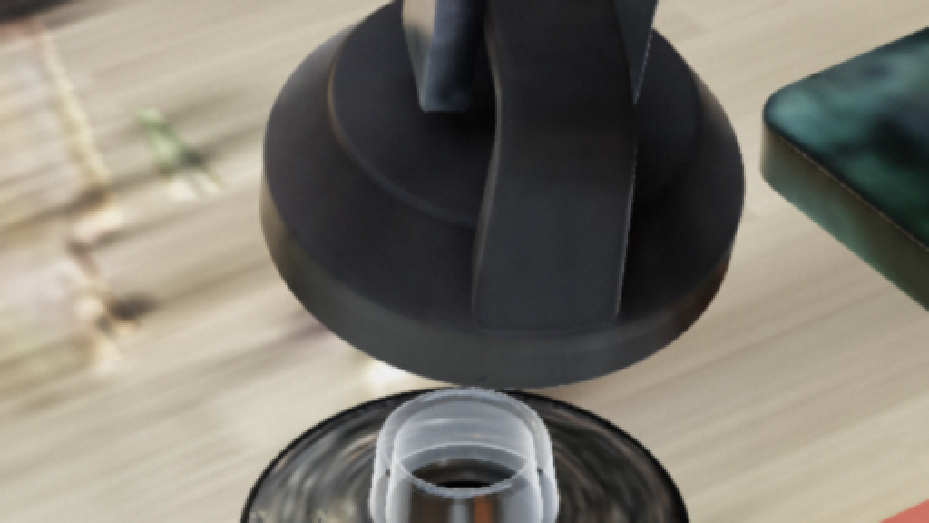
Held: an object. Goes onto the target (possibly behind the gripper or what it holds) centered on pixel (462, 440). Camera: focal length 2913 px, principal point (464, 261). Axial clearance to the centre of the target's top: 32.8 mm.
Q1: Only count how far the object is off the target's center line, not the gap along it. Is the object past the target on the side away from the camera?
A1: Yes

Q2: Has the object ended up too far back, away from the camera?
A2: Yes

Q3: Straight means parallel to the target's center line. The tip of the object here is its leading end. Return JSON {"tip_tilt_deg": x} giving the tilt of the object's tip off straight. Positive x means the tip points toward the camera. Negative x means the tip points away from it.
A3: {"tip_tilt_deg": -9}

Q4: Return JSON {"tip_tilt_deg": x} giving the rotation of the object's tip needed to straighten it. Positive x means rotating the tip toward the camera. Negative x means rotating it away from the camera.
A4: {"tip_tilt_deg": 9}

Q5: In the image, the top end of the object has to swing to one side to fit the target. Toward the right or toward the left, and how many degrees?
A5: Toward the left, 6°

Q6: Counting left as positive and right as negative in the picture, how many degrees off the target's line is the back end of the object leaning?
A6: -6°
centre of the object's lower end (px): (497, 211)
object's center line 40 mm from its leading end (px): (523, 25)
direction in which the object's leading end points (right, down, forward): [-0.09, 0.69, 0.72]
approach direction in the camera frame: [0.01, 0.80, 0.60]
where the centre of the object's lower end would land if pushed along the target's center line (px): (497, 370)
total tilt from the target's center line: 11°
